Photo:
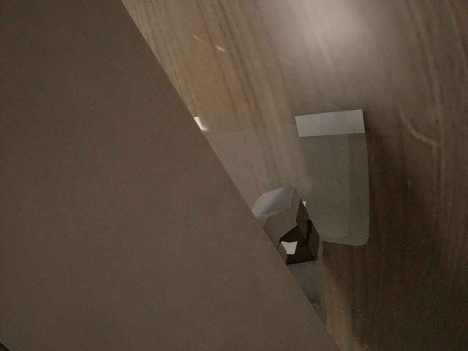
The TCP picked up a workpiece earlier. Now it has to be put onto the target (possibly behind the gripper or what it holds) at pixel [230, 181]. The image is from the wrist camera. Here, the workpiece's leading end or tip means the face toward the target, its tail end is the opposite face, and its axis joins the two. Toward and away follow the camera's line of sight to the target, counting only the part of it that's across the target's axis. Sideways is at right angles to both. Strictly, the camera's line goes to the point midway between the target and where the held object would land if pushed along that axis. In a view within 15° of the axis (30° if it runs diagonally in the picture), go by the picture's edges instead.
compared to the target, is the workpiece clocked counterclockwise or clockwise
clockwise
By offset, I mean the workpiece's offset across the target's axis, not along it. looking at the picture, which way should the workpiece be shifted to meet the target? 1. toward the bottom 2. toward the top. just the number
1
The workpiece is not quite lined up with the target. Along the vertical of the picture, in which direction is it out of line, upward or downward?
Upward
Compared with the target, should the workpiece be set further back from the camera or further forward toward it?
Further forward
